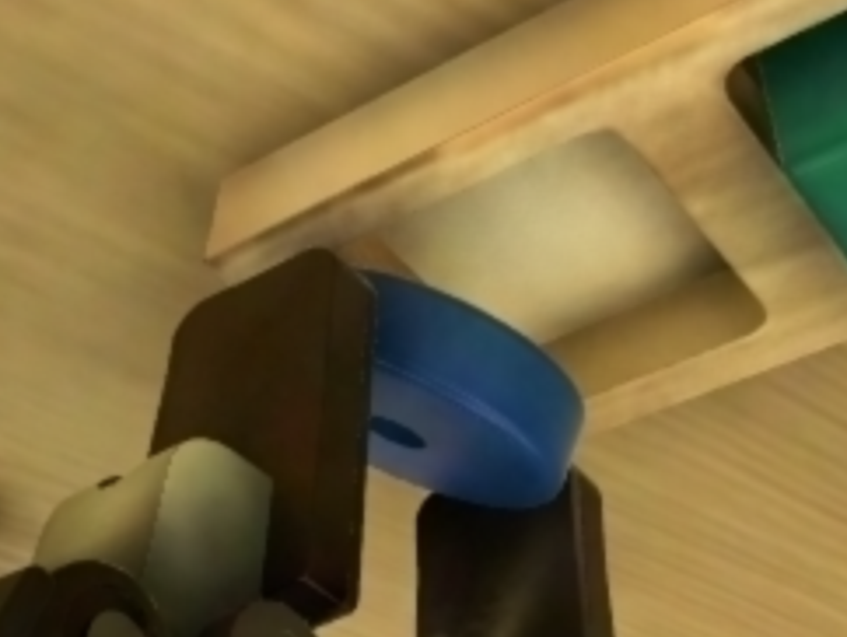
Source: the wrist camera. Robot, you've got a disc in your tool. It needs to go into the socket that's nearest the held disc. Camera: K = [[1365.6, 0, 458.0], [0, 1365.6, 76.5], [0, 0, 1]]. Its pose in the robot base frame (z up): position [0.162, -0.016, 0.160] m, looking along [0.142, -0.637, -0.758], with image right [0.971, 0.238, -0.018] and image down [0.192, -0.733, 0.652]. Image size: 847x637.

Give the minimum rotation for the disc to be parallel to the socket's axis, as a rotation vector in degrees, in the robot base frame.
[-20, 17, 0]

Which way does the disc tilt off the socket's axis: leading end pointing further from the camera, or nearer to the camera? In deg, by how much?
16° nearer

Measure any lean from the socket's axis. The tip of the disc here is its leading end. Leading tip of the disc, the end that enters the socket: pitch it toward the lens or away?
Away

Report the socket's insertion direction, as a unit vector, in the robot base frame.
[0.00, 0.00, -1.00]

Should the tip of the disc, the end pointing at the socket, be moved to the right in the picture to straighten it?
No

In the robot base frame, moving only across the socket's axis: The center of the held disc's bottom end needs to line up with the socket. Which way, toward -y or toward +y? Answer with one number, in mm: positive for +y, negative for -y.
2.8

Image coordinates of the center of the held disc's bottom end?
(430, 349)

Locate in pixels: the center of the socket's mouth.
(552, 293)

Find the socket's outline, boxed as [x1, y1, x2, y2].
[315, 120, 779, 430]

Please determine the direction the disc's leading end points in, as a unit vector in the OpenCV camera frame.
[0.37, -0.78, 0.50]

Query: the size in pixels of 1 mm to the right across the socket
8.5

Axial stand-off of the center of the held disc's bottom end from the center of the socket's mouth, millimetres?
8.9 mm

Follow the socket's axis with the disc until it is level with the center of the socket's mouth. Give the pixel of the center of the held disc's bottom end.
(432, 288)

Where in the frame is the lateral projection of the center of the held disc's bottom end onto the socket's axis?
(554, 354)
